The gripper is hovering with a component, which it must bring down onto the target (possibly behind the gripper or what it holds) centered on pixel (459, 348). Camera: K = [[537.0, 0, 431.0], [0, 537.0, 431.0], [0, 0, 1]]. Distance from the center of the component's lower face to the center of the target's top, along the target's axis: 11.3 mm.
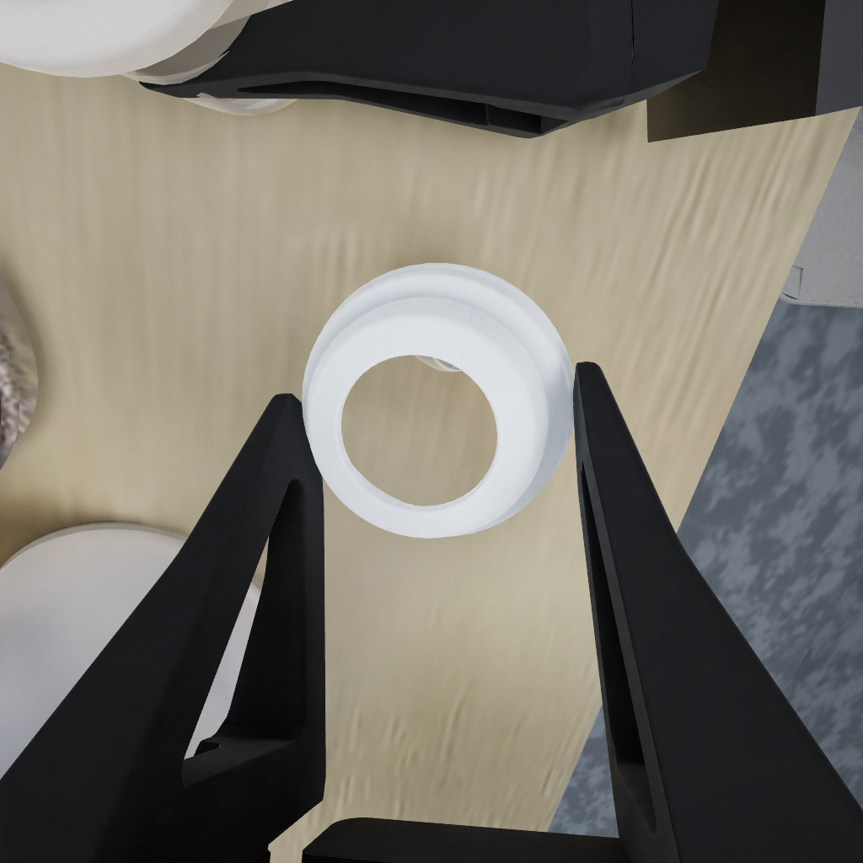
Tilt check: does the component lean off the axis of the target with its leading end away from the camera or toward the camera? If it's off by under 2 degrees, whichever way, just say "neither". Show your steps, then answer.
Leading end at [438, 401]
20 mm back along its center line: [420, 430]
If it were straight, that would be at [444, 446]
The difference has a component of 19.0 px toward the camera
At about 5.63 px/mm, that's 19.0 / 5.63 = 3.4 mm
Its back end leans asin(3.4 / 20) = 10° that way, so its leading end points away from the camera
Answer: away
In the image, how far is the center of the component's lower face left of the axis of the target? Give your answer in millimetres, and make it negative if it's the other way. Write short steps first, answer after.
Leading end at [438, 401], target at [459, 348]
Gap along the axis ≈ 11.3 mm
Pushed straight on, it lands at [436, 382]
Its miss has a component of 28.4 px left
Scale that way ≈ 4.73 px/mm
Offset = 28.4 / 4.73 = 6.0 mm
Answer: 6.0
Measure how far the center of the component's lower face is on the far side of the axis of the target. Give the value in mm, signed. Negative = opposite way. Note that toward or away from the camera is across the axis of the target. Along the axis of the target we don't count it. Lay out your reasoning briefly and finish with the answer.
Leading end at [438, 401], target at [459, 348]
Gap along the axis ≈ 11.3 mm
Pushed straight on, it lands at [436, 382]
Its miss has a component of 28.1 px away from the camera
Scale that way ≈ 4.52 px/mm
Offset = 28.1 / 4.52 = 6.2 mm
Answer: 6.2
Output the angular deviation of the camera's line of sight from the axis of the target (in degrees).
16 degrees
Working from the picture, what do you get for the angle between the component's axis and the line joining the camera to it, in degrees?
16 degrees
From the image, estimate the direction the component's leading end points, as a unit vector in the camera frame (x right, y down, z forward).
[0.16, -0.28, 0.95]
